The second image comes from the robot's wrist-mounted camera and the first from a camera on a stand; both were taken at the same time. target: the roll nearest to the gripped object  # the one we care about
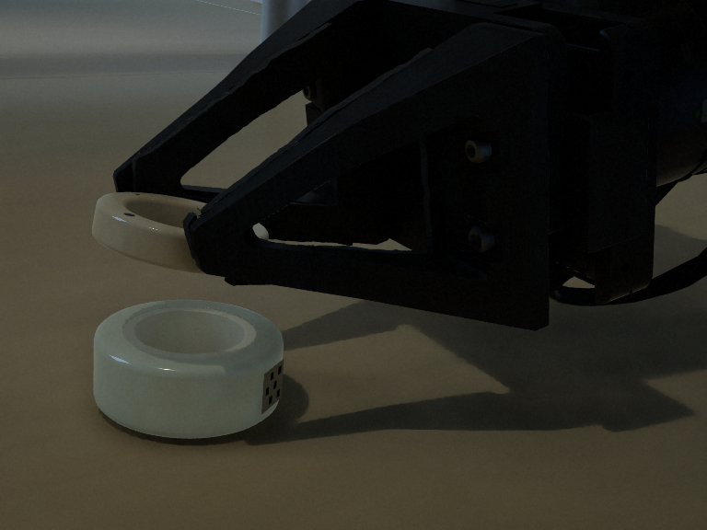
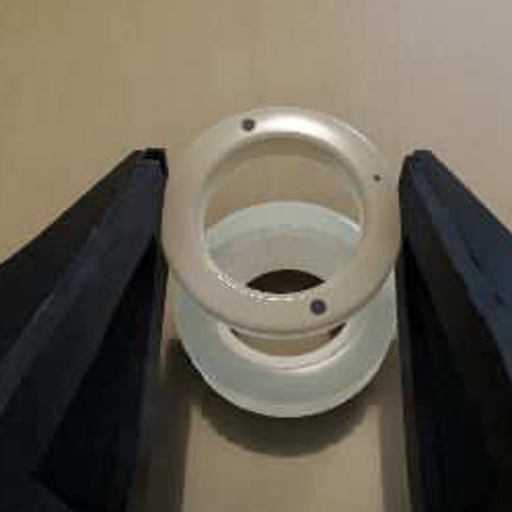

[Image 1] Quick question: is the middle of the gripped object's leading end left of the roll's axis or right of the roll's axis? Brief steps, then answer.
Lower end at [178, 249], roll at [190, 330]
Gap along the axis ≈ 20.7 mm
Pushed straight on, it lands at [175, 333]
Its miss has a component of 15.0 px left
Scale that way ≈ 4.34 px/mm
Offset = 15.0 / 4.34 = 3.5 mm
Answer: Left
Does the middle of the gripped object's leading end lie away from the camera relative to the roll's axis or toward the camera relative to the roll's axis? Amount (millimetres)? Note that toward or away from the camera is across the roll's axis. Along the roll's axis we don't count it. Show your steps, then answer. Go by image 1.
Image 1: lower end at [178, 249], roll at [190, 330]
Image 2: lower end at [281, 227], roll at [285, 293]
Let g be the gap along the axis, d the offset away from image 1's camera, and s the offset to the right in image 1
s ≈ -3.4 mm
In image 1 it looks 18.3 mm out along the axis: 0.92 g + 0.39 d = 18.3
In image 2 it looks -0.1 mm across the axis (right is positive): 0.89 d - 0.45 s = -0.1
Solving: g = 20.7 mm, d = -1.8 mm
Answer: Toward, 1.8 mm
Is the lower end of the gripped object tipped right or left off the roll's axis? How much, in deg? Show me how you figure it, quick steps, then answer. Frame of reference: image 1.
Lower end at [178, 249]
10 mm back along its center line: [186, 206]
If it were straight, that would be at [179, 206]
The difference has a component of 7.0 px right
At about 4.54 px/mm, that's 7.0 / 4.54 = 1.5 mm
Its rear end leans asin(1.5 / 10) = 9° that way, so its lower end points left
Answer: Left, 9°
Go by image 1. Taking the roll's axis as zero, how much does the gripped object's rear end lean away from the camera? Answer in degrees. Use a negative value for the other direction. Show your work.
Lower end at [178, 249]
10 mm back along its center line: [186, 206]
If it were straight, that would be at [179, 206]
The difference has a component of 1.0 px away from the camera
At about 1.25 px/mm, that's 1.0 / 1.25 = 0.8 mm
Its rear end leans asin(0.8 / 10) = 5° that way, so its lower end points toward the camera
Answer: 5
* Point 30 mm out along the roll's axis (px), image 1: [195, 208]
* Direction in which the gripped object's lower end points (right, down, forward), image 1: [-0.23, 0.95, 0.22]
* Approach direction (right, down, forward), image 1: [-0.09, 0.94, 0.32]
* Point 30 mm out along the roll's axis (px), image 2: [281, 221]
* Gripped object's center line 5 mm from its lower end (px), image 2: [281, 218]
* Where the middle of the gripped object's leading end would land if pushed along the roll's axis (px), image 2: [284, 275]
